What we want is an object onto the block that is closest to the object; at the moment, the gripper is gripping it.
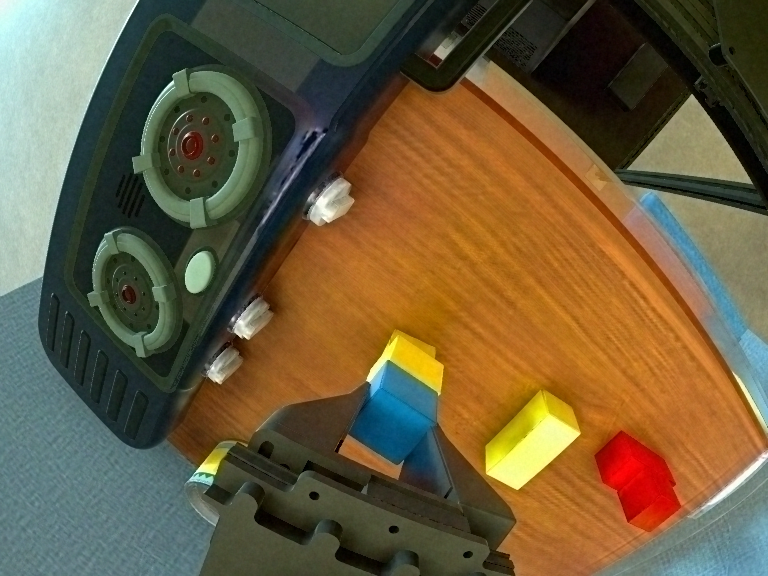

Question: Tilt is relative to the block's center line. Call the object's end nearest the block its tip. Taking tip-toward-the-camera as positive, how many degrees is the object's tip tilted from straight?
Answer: -6 degrees

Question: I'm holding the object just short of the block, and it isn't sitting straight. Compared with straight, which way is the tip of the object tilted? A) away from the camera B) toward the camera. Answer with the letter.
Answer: A

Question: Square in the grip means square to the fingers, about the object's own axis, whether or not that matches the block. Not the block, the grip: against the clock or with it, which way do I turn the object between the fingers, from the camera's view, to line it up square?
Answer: against

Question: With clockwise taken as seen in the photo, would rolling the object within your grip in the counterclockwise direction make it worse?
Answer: No

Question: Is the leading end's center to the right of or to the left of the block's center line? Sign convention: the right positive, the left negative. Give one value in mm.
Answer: -0.9

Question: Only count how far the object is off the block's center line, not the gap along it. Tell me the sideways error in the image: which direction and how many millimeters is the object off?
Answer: Left, 0.9 mm

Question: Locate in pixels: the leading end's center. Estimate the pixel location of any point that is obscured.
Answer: (396, 396)

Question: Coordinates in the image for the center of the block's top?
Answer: (398, 396)

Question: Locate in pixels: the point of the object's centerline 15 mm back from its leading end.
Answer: (392, 411)

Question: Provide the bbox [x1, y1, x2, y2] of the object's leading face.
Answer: [355, 357, 438, 431]

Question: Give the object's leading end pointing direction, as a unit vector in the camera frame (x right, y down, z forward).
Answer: [0.14, -0.22, 0.97]

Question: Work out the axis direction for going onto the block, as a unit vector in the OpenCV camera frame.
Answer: [0.20, -0.31, 0.93]

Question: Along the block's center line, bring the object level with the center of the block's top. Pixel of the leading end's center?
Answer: (397, 392)

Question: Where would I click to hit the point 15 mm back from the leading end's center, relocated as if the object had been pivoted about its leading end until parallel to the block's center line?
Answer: (390, 414)
